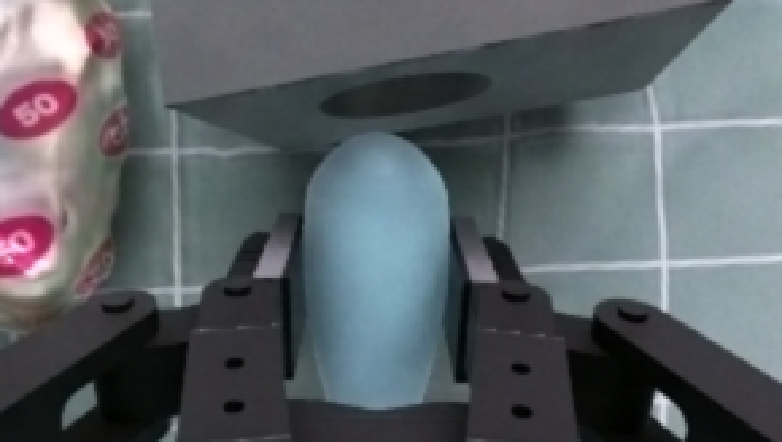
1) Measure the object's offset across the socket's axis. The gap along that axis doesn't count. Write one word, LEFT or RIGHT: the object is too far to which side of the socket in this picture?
LEFT
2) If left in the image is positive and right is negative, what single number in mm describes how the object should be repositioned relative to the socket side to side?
-7.0 mm
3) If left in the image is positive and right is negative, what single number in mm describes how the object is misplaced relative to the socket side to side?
+7.0 mm
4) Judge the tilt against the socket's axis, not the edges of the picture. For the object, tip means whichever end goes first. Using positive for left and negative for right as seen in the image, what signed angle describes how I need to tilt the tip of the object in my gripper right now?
8.5°
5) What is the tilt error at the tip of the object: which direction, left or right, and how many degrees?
Right, 8.5°
